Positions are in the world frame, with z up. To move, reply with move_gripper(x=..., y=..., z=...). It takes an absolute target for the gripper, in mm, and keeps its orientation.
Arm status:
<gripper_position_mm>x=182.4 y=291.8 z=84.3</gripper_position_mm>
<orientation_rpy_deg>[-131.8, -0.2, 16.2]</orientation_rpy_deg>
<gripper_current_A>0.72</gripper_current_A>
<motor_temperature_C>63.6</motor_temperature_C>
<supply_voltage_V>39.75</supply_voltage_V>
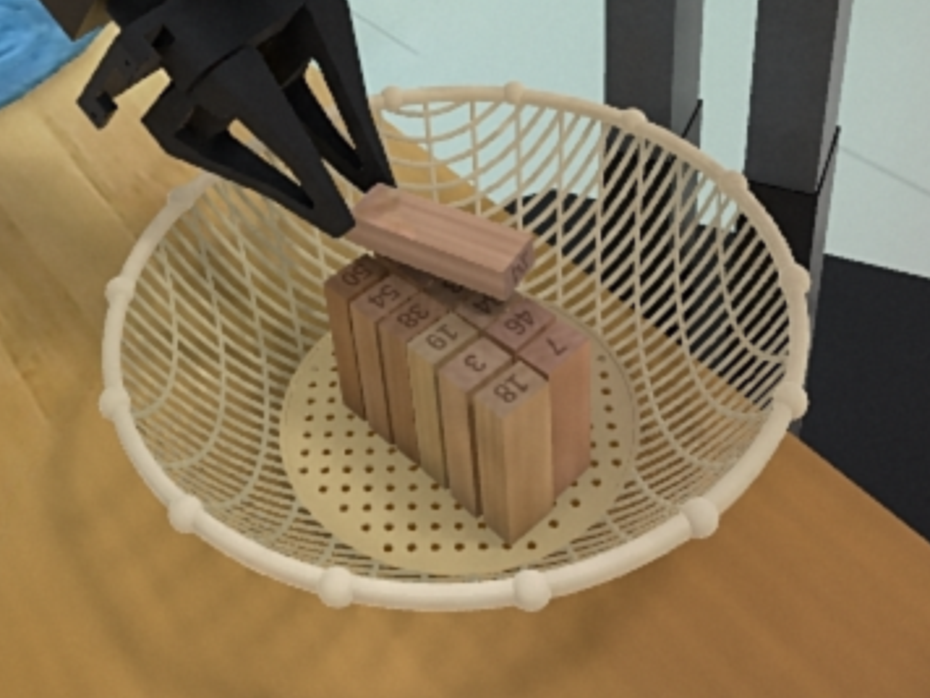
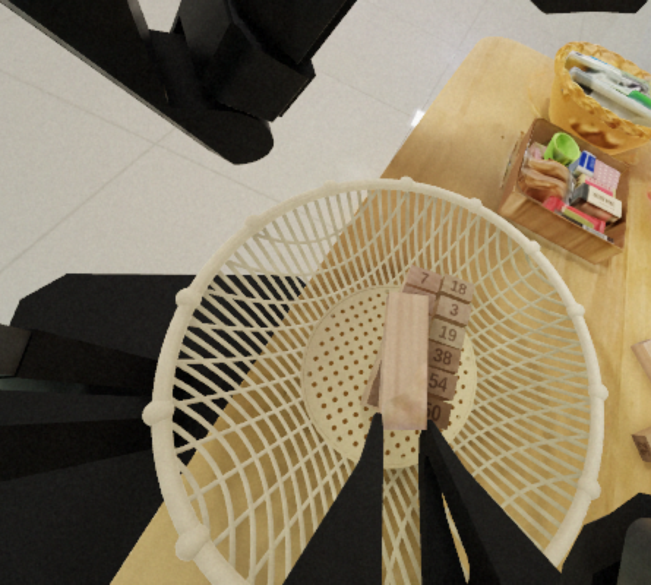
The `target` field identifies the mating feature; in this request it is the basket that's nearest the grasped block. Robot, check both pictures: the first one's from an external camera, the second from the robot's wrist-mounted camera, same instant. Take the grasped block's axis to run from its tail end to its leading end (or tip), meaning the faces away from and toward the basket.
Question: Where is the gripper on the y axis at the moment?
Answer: 291.8
